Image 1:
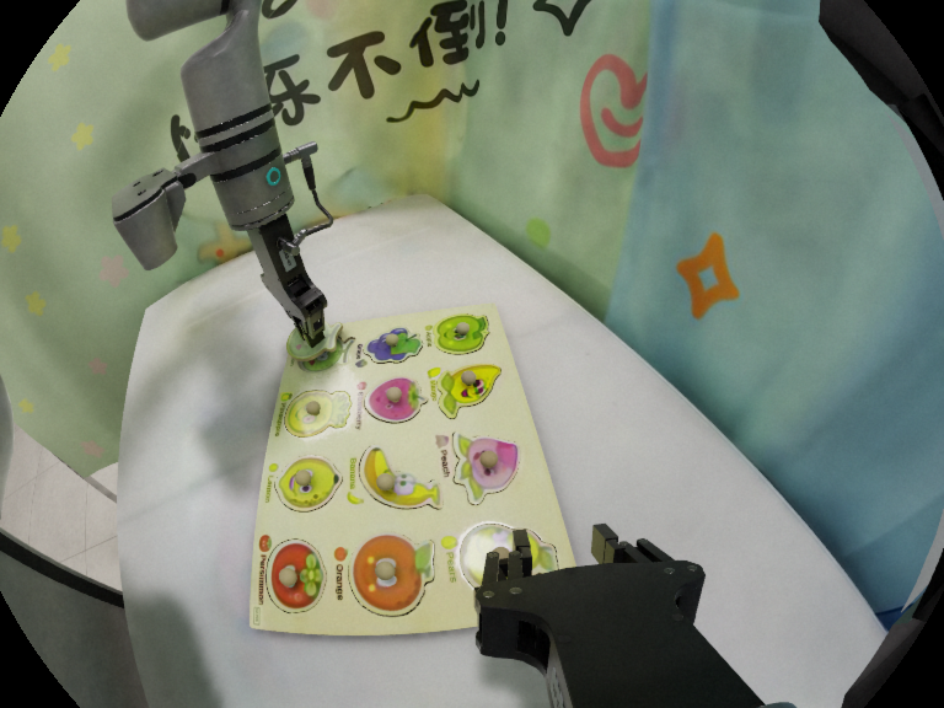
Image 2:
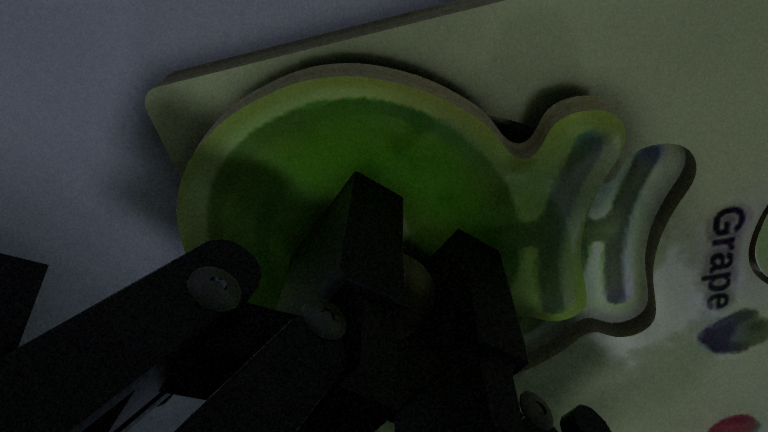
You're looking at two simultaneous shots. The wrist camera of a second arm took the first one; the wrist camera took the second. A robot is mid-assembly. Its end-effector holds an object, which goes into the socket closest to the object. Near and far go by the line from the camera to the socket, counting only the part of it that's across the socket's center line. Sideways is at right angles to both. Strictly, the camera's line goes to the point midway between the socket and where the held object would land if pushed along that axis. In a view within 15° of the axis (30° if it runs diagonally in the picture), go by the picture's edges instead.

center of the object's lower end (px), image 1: (315, 339)
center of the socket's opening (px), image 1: (326, 351)
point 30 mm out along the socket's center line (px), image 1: (317, 329)
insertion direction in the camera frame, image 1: [0.03, 0.70, 0.72]
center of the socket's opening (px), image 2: (495, 264)
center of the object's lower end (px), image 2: (403, 229)
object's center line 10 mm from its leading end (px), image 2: (403, 277)
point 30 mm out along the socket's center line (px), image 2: (529, 419)
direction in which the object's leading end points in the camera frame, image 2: [0.02, -0.61, 0.79]
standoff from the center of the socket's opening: 5.9 mm
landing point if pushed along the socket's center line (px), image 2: (404, 207)
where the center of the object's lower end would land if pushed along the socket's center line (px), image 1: (317, 343)
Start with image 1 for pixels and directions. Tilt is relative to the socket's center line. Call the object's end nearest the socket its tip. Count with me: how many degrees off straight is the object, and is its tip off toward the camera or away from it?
5 degrees, away from the camera.
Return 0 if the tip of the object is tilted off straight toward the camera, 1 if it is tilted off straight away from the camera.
1
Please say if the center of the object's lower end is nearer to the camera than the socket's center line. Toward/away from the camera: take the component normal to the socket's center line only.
no
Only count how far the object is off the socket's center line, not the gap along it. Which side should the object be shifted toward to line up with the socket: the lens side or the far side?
the lens side
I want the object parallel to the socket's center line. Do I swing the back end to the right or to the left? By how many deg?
2° right
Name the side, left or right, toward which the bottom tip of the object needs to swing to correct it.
left
